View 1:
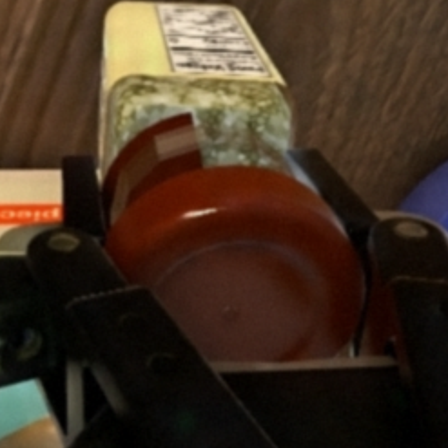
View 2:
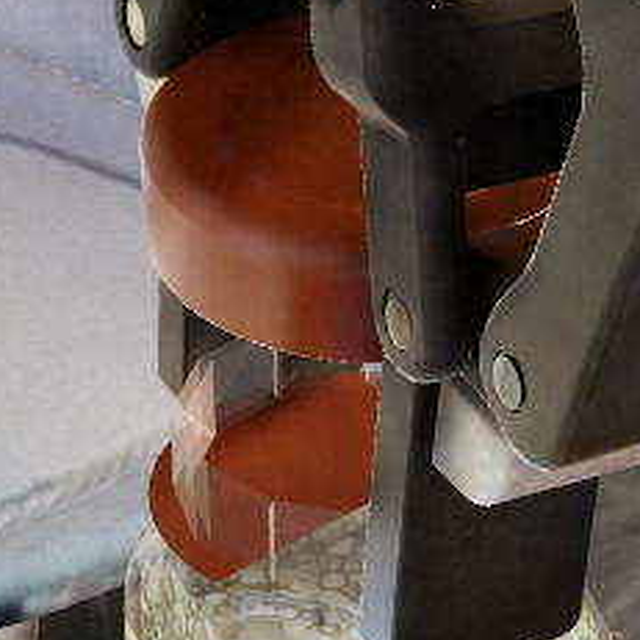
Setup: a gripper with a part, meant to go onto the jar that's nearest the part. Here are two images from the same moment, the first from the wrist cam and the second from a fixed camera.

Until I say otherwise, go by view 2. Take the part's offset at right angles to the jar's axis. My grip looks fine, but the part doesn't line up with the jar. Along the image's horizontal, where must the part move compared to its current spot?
To the left of it.
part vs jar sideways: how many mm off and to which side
1 mm, right
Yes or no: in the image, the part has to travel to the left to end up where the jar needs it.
Yes
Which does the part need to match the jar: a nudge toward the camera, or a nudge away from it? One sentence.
It needs a nudge toward the camera.
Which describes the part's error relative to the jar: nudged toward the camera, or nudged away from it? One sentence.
It's nudged away from the camera.
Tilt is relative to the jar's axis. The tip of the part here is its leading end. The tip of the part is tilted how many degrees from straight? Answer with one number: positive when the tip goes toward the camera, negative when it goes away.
-4°
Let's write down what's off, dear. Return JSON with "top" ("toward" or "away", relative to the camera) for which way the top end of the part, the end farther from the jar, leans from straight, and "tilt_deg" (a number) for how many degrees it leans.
{"top": "toward", "tilt_deg": 4}
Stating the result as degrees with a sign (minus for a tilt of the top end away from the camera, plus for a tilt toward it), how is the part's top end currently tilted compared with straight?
+4°
